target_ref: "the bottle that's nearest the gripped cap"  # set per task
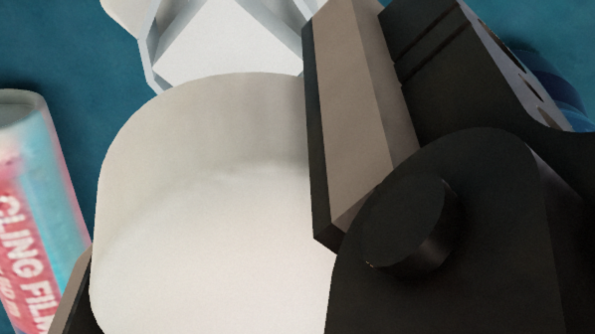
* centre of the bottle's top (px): (231, 56)
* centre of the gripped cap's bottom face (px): (256, 200)
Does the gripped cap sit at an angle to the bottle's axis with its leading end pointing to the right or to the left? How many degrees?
left, 7.0°
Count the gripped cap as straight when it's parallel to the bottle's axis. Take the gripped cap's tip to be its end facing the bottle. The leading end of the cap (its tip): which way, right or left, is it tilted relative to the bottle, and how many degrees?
Left, 7.0°
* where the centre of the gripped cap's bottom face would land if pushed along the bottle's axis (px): (261, 39)
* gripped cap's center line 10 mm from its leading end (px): (265, 268)
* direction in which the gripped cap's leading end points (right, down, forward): [-0.14, -0.68, 0.72]
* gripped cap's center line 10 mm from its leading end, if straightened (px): (254, 260)
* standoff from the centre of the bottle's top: 45 mm
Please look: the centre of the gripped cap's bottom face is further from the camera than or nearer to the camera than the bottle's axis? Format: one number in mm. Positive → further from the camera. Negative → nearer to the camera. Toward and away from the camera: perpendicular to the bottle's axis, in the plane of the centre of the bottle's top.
-4
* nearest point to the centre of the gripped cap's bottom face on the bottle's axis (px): (212, 222)
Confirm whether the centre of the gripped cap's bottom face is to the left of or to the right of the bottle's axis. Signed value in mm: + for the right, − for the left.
5
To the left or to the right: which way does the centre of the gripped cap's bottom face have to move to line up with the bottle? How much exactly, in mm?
left, 5 mm
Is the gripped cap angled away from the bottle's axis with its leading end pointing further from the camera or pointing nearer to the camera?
nearer
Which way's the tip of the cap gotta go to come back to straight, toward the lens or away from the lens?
Away
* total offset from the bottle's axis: 6 mm
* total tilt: 9.4°
